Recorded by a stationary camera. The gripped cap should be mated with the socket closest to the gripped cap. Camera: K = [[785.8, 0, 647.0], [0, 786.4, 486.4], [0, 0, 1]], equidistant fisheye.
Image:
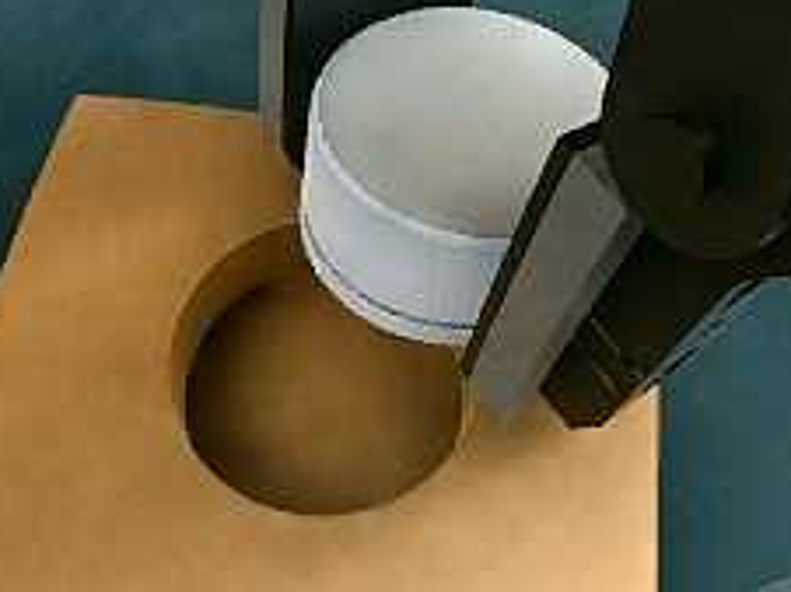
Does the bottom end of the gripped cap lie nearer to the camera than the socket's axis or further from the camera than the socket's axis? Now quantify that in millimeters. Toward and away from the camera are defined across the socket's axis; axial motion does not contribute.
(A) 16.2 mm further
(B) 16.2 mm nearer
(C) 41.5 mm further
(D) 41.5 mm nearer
A
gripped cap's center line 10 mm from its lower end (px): (467, 157)
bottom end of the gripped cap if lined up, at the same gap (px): (326, 332)
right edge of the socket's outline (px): (480, 384)
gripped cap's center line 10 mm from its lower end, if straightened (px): (467, 162)
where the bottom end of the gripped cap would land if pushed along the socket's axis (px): (439, 245)
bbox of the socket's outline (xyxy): [169, 221, 480, 515]
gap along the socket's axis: 5.8 mm

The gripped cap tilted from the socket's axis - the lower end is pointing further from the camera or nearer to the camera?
nearer
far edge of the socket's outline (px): (357, 223)
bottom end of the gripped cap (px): (448, 217)
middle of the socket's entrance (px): (325, 356)
